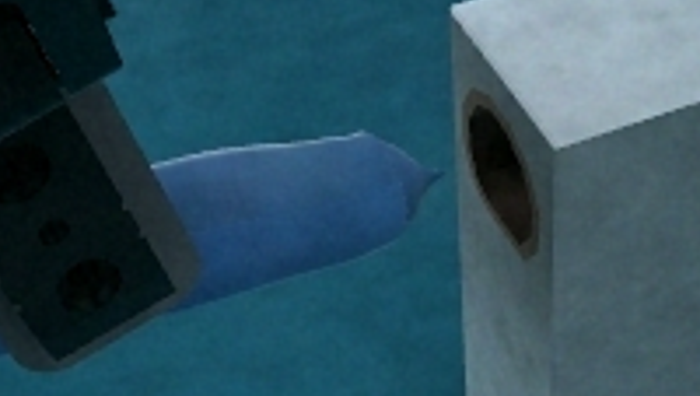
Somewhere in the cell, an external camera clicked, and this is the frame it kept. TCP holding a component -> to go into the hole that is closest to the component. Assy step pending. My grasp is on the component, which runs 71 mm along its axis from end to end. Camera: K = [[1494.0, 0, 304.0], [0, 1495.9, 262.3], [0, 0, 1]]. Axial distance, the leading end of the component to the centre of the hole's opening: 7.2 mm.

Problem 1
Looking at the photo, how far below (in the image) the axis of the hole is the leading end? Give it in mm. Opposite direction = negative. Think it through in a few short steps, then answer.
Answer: Leading end at [446, 172], hole at [499, 176]
Gap along the axis ≈ 7.2 mm
Pushed straight in, it lands at [502, 153]
Its miss has a component of 20.3 px toward the top of the picture
Scale that way ≈ 8.36 px/mm
Offset = 20.3 / 8.36 = 2.4 mm
So: -2.4
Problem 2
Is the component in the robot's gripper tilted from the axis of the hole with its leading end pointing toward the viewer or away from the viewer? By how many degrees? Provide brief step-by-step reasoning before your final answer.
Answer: If it were straight, the component would be seen about 74° from end-on
It's seen about 69° from end-on
Its tail end leans 74 - 69 = 5° toward the viewer, so its leading end points away from the viewer
So: 5° away
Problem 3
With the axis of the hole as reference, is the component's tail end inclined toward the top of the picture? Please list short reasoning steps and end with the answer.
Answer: Leading end at [446, 172]
20 mm back along its center line: [286, 210]
If it were straight, that would be at [287, 224]
The difference has a component of 13.2 px toward the top of the picture
At about 8.71 px/mm, that's 13.2 / 8.71 = 1.5 mm
Its tail end leans asin(1.5 / 20) = 4° that way, so its leading end points toward the bottom of the picture
So: yes
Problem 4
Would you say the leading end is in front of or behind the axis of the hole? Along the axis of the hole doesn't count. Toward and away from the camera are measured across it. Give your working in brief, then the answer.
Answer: Leading end at [446, 172], hole at [499, 176]
Gap along the axis ≈ 7.2 mm
Pushed straight in, it lands at [502, 153]
Its miss has a component of 9.5 px toward the viewer
Scale that way ≈ 2.58 px/mm
Offset = 9.5 / 2.58 = 3.7 mm
So: in front
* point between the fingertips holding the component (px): [64, 228]
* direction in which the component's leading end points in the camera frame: [0.94, -0.23, 0.25]
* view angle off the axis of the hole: 72°
